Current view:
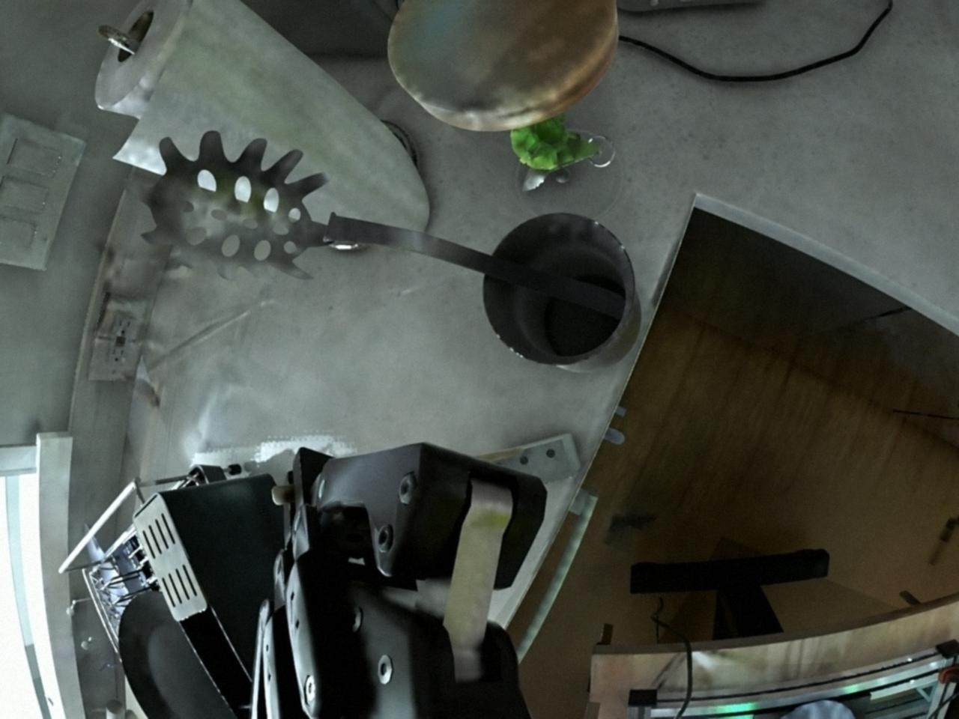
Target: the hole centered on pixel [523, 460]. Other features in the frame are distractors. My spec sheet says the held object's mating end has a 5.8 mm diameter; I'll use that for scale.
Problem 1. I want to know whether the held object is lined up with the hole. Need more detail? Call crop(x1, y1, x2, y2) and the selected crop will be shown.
crop(470, 390, 570, 490)
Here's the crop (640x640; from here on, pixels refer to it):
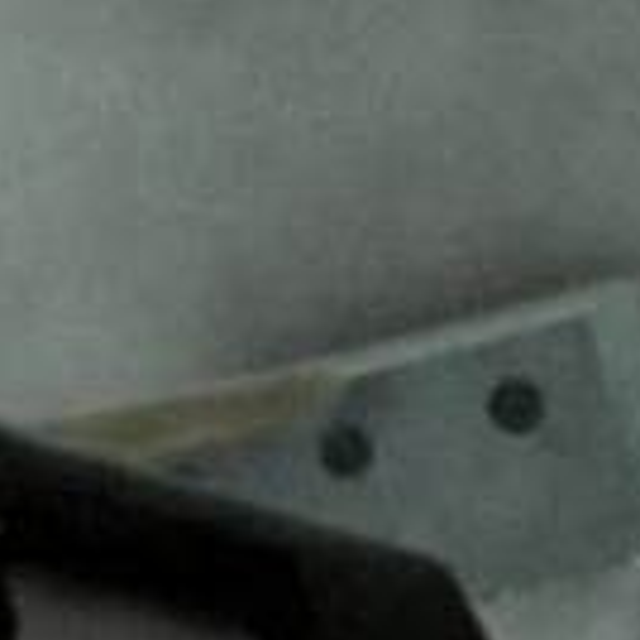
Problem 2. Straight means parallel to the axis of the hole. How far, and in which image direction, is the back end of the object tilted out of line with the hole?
4.5° to the left
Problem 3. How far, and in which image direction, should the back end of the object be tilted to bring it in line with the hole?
4.5° to the right
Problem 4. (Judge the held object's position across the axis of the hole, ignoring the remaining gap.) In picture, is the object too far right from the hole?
No
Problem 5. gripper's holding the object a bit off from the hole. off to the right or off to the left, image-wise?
to the left
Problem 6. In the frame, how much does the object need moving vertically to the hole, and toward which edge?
8 mm, toward the bottom edge
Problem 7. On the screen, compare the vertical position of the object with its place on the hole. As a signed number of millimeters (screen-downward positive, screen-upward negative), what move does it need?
+8 mm
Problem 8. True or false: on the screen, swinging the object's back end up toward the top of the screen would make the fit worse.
True
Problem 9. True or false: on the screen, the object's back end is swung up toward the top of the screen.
True
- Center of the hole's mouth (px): (345, 450)
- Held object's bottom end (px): (323, 385)
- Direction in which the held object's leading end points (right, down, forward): [0.41, 0.10, 0.91]
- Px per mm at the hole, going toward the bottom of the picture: 8.2
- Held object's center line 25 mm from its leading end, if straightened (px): (266, 418)
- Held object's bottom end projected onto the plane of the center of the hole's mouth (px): (325, 384)
